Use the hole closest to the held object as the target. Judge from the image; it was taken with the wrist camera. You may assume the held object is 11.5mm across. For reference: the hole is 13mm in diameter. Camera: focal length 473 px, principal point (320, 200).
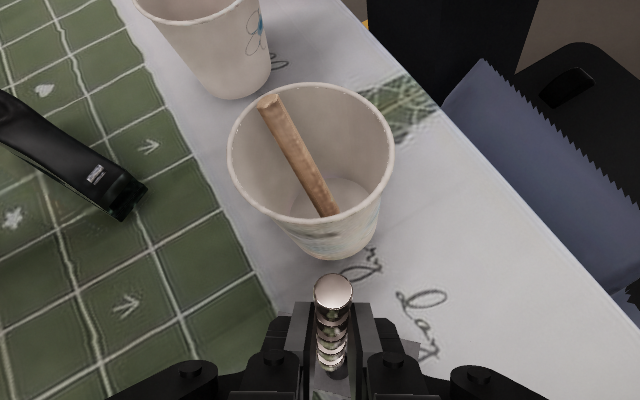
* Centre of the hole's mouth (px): (337, 364)
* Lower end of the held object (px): (330, 362)
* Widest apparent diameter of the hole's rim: 31 px
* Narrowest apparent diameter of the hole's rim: 29 px
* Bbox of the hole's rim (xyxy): [323, 349, 352, 380]
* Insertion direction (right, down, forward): [0.14, 0.43, 0.89]
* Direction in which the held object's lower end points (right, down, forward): [0.01, 0.55, 0.84]
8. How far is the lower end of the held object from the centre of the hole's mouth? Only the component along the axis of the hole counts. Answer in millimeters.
Can't tell exactly from nearly end-on: probably 4 to 27 mm. A side view would help.
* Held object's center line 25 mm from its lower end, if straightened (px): (322, 353)
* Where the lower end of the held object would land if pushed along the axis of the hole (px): (333, 365)
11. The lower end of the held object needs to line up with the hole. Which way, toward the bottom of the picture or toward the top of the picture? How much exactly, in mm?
0.1 mm up
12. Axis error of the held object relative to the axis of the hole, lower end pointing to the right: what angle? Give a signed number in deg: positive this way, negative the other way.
-8
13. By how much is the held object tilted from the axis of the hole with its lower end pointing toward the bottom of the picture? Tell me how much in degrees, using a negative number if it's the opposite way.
7
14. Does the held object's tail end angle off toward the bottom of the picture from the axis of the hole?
No
